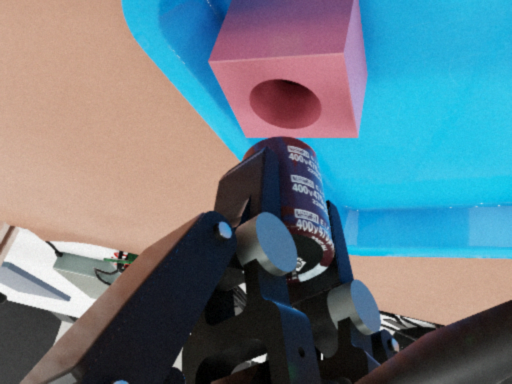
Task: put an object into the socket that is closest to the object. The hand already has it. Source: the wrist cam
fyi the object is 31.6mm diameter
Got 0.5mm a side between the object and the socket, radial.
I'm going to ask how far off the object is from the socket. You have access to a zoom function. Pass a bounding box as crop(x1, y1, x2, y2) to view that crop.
crop(170, 0, 430, 260)
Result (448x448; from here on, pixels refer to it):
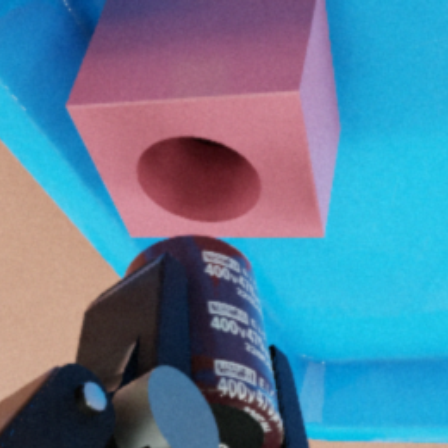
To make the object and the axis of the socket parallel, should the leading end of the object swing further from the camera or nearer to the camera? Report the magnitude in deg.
18 deg nearer
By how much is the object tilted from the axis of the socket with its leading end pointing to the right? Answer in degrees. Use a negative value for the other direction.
-12
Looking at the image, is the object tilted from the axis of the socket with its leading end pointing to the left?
Yes
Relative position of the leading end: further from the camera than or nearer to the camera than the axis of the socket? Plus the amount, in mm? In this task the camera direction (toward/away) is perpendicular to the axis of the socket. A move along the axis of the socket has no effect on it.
1.0 mm nearer
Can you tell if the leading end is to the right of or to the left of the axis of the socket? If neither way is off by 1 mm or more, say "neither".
Right
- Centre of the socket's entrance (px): (197,182)
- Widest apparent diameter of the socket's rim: 127 px
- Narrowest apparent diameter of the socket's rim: 82 px
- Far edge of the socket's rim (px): (189,219)
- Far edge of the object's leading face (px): (180,333)
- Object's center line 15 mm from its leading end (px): (192,330)
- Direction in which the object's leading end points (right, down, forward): [-0.02, -0.70, 0.71]
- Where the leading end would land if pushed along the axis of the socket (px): (213,183)
